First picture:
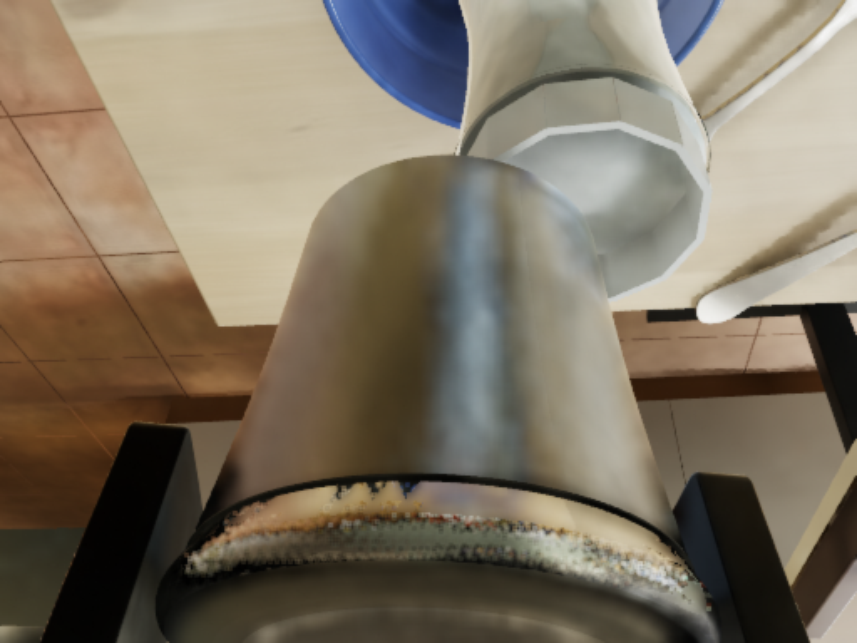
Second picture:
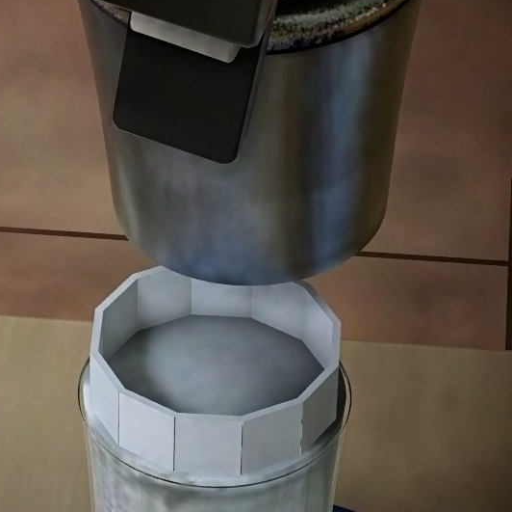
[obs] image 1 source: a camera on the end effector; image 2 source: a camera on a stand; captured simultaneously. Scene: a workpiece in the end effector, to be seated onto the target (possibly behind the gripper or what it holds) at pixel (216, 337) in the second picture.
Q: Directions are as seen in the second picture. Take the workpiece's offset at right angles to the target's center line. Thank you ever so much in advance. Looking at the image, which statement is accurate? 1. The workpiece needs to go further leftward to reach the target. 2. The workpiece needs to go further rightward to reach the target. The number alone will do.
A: 1
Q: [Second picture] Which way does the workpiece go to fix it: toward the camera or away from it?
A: Toward the camera, 23 mm.
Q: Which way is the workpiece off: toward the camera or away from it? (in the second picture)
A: Away from the camera, 23 mm.
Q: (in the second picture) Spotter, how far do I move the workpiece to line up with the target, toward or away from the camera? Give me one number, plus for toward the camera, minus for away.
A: +23 mm
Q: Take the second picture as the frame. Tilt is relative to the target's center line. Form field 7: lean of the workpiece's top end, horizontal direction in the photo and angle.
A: Left, 2°
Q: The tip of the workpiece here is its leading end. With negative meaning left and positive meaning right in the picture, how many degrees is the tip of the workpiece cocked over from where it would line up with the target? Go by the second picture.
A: 2°
